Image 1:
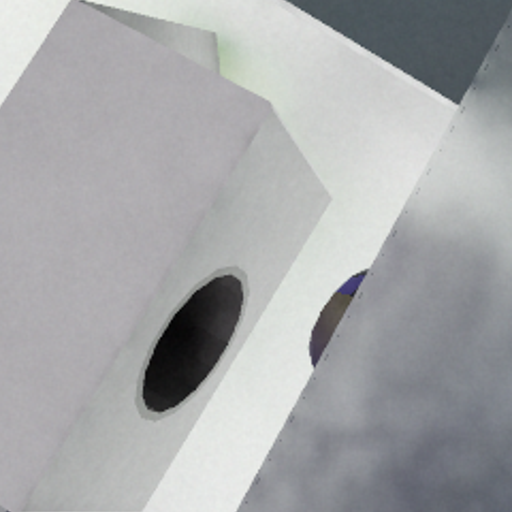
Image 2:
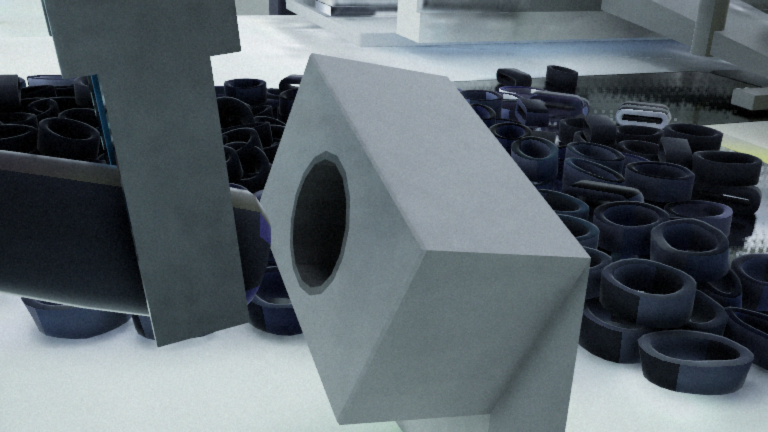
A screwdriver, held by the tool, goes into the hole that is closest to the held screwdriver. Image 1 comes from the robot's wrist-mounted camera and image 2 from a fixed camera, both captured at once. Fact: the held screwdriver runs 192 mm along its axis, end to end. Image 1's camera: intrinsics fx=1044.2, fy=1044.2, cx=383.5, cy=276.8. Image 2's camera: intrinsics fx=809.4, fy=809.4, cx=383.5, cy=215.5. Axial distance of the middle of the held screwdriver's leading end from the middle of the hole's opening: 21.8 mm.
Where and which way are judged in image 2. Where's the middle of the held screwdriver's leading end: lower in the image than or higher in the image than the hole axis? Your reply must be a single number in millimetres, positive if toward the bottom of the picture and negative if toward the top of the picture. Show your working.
Leading end at (250, 259), hole at (317, 223)
Gap along the axis ≈ 21.8 mm
Pushed straight in, it lands at (345, 262)
Its miss has a component of 37.5 px toward the bottom of the picture
Scale that way ≈ 4.4 px/mm
Offset = 37.5 / 4.4 = 8.5 mm
=> 8.5
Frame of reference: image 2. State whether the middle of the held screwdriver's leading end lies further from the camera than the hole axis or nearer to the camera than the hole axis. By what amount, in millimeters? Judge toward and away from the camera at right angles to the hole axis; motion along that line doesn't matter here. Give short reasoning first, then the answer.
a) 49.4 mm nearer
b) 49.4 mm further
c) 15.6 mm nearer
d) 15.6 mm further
Image 2: leading end at (250, 259), hole at (317, 223)
Image 1: leading end at (343, 316), hole at (195, 344)
Let g be the gap along the axis, d the offset away from image 2's camera, and s the offset downward in image 2
s ≈ 8.5 mm
In image 2 it looks 13.3 mm out along the axis: 0.91 g + 0.42 d - 0.01 s = 13.3
In image 1 it looks -17.3 mm across the axis (down is positive): 0.75 d - 0.66 s = -17.3
Solving: g = 21.9 mm, d = -15.6 mm
=> c
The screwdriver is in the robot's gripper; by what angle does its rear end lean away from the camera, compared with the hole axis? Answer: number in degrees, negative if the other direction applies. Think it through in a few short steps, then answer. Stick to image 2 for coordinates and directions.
If it were straight, the screwdriver would be seen about 70° from end-on
It's seen about 68° from end-on
Its rear end leans 70 - 68 = 2° nearer to the camera, so its leading end points further from the camera
=> -2
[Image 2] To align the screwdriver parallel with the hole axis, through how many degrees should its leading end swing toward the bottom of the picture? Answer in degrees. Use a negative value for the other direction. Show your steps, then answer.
Leading end at (250, 259)
30 mm back along its center line: (102, 234)
If it were straight, that would be at (98, 253)
The difference has a component of 19.3 px toward the top of the picture
At about 5.35 px/mm, that's 19.3 / 5.35 = 3.6 mm
Its rear end leans asin(3.6 / 30) = 7° that way, so its leading end points toward the bottom of the picture
=> -7
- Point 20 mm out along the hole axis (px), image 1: (287, 400)
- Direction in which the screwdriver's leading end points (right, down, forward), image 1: [-0.80, -0.48, 0.35]
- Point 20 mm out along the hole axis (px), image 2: (236, 218)
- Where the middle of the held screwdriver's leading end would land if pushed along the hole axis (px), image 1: (241, 257)
